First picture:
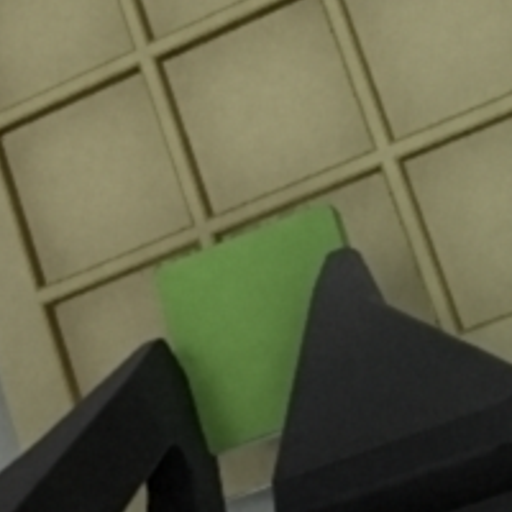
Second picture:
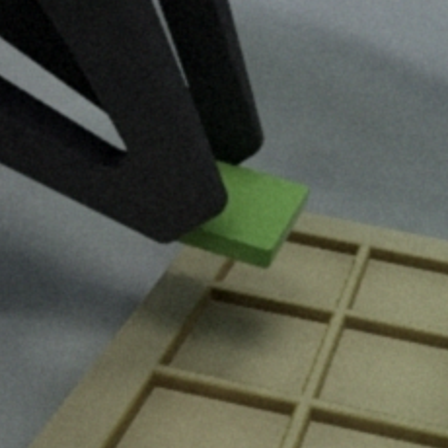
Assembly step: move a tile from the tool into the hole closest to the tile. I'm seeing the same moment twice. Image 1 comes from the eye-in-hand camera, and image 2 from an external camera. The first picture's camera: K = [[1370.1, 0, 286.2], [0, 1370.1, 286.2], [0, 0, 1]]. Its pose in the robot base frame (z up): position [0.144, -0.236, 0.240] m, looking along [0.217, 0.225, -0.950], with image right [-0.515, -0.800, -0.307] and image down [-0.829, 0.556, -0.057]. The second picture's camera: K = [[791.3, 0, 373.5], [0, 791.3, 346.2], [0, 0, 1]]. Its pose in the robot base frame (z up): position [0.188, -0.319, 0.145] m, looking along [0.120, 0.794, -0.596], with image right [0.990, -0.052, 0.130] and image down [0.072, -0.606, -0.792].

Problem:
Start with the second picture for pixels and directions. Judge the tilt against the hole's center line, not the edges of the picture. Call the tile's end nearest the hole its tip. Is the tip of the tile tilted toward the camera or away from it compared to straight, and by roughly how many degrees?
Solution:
Away from the camera, 2°
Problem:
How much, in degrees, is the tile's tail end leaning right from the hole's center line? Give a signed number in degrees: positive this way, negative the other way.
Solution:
6
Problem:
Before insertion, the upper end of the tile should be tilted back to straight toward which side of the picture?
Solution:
Left
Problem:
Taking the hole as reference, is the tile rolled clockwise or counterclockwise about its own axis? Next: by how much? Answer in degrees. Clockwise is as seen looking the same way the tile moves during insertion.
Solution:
1 deg clockwise
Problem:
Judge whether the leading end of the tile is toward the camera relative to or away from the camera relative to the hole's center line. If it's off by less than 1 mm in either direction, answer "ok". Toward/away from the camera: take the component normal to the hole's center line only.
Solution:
away
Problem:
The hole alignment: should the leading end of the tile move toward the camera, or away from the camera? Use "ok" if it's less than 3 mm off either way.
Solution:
toward
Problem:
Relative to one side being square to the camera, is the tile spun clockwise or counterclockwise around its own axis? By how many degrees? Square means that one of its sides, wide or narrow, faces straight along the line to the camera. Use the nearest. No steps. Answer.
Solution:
16 deg clockwise
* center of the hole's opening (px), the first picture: [324, 284]
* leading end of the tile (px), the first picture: [276, 332]
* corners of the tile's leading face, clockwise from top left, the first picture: [163, 273], [339, 205], [397, 395], [213, 458]
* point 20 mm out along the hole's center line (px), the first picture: [280, 275]
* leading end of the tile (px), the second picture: [221, 214]
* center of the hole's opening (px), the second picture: [252, 336]
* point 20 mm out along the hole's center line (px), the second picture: [256, 245]
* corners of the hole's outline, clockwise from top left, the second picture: [210, 286], [333, 312], [300, 393], [160, 363]
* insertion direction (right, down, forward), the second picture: [-0.13, 0.79, 0.60]
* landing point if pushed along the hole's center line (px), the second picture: [219, 323]
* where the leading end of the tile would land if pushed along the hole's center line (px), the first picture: [328, 336]
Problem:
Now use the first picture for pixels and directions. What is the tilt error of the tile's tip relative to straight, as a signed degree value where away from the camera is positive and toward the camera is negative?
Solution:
-3°
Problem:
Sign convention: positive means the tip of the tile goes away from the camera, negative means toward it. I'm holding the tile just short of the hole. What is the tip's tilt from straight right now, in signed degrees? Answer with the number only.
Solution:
-3
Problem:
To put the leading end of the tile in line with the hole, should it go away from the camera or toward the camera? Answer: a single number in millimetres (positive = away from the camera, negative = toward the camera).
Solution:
2
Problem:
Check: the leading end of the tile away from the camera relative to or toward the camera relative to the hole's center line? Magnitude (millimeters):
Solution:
2 mm toward
